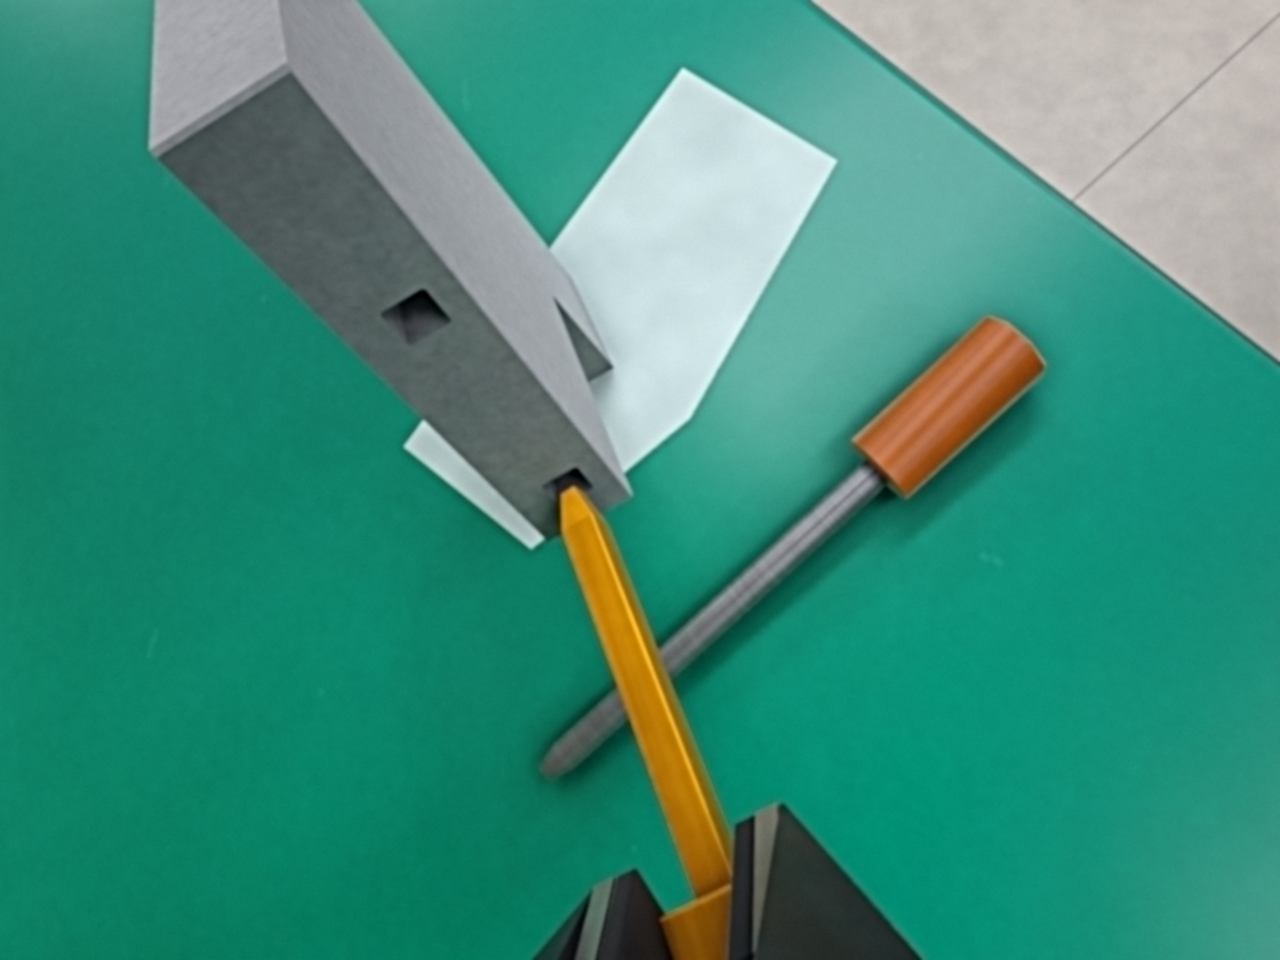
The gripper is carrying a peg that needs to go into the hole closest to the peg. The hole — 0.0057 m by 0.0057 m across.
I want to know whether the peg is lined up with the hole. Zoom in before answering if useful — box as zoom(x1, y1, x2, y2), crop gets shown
zoom(380, 390, 680, 690)
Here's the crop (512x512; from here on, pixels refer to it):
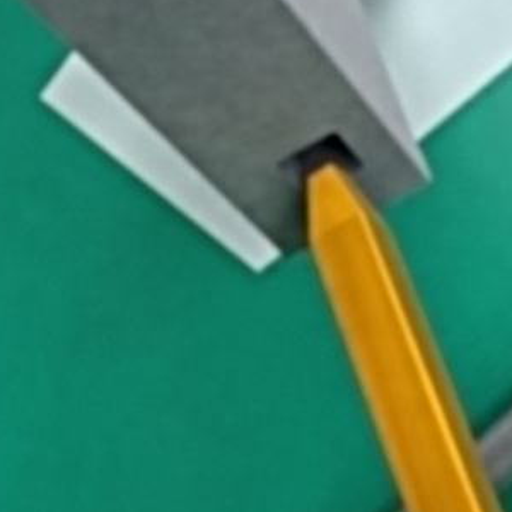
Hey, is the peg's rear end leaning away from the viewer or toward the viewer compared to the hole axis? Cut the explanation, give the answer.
away
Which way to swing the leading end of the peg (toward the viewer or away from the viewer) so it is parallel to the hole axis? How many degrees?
8° away
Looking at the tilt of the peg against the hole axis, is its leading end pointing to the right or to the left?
left
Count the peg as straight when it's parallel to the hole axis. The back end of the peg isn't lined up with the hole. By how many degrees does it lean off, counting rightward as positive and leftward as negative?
+2°
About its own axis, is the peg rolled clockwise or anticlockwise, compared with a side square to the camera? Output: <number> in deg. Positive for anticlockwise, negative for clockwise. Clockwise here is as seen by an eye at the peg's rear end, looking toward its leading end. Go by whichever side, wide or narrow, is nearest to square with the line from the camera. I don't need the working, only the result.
19
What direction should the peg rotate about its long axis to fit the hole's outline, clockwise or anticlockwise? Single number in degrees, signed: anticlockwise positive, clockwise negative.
-5
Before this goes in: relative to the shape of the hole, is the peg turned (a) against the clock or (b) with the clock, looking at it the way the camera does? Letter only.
a
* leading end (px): [326, 174]
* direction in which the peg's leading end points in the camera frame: [-0.34, -0.80, 0.50]
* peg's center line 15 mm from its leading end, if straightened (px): [377, 322]
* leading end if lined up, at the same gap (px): [328, 189]
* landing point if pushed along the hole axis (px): [317, 149]
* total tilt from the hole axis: 9°
